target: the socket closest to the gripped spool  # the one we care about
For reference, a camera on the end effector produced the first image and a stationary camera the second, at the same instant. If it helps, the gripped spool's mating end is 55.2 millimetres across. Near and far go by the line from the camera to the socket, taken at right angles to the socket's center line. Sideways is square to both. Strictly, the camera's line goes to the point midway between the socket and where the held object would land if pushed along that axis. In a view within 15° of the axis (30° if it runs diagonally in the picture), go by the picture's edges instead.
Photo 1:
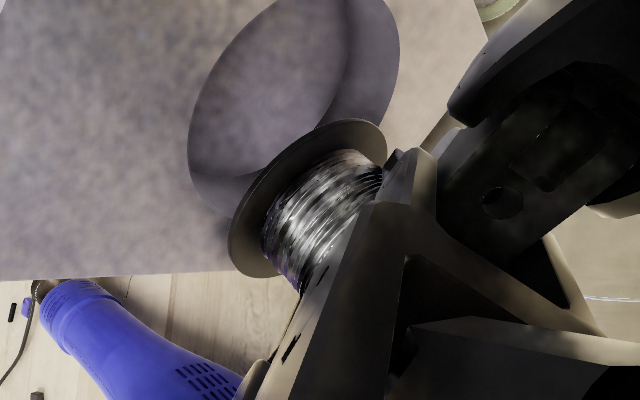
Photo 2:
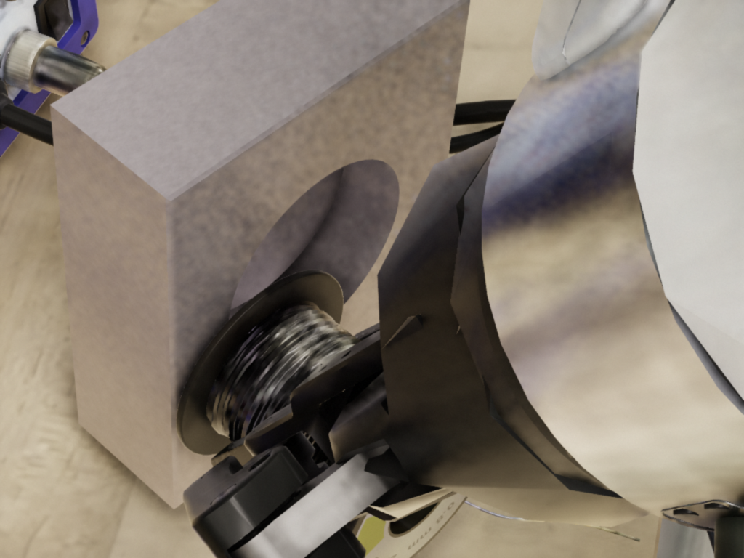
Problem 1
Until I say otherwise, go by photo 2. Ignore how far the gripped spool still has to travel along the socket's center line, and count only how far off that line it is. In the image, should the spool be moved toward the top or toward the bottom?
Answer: Top

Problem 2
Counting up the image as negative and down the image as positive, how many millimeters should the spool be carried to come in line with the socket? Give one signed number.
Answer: -28 mm

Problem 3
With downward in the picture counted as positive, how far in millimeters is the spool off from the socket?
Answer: +28 mm
